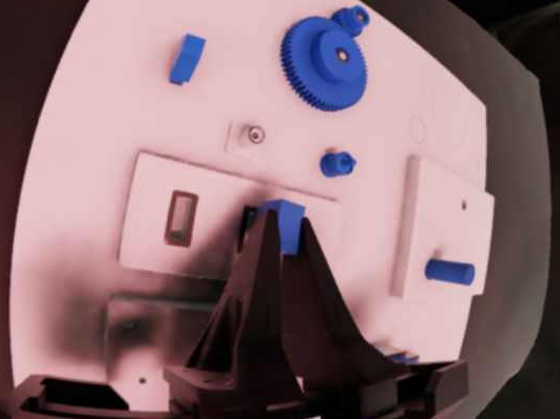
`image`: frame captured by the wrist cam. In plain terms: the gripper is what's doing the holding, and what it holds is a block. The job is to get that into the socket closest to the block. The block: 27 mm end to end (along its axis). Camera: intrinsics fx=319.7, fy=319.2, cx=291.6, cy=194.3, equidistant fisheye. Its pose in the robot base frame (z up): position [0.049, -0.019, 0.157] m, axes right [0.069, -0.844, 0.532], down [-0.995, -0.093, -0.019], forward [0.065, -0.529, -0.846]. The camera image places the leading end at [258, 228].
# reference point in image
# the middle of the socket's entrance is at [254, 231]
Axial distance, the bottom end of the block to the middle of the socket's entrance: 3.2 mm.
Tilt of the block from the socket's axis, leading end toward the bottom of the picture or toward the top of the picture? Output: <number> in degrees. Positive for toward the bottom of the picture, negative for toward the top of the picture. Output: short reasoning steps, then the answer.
Leading end at [258, 228]
20 mm back along its center line: [280, 227]
If it were straight, that would be at [279, 231]
The difference has a component of 4.2 px toward the top of the picture
At about 2.34 px/mm, that's 4.2 / 2.34 = 1.8 mm
Its tail end leans asin(1.8 / 20) = 5° that way, so its leading end points toward the bottom of the picture
Answer: 5
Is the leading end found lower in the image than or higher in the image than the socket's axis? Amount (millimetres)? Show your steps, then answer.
Leading end at [258, 228], socket at [254, 231]
Gap along the axis ≈ 3.2 mm
Pushed straight in, it lands at [255, 227]
Its miss has a component of 4.1 px toward the top of the picture
Scale that way ≈ 2.04 px/mm
Offset = 4.1 / 2.04 = 2.0 mm
Answer: 2.0 mm higher
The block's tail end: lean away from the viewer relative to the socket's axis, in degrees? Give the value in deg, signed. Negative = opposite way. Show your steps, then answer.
Leading end at [258, 228]
20 mm back along its center line: [280, 227]
If it were straight, that would be at [279, 231]
The difference has a component of 0.6 px away from the viewer
At about 2.03 px/mm, that's 0.6 / 2.03 = 0.3 mm
Its tail end leans asin(0.3 / 20) = 1° that way, so its leading end points toward the viewer
Answer: 1
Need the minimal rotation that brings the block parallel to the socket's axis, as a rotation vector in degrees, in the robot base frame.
[-1, -5, 0]
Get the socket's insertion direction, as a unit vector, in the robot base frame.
[0.00, 0.00, -1.00]
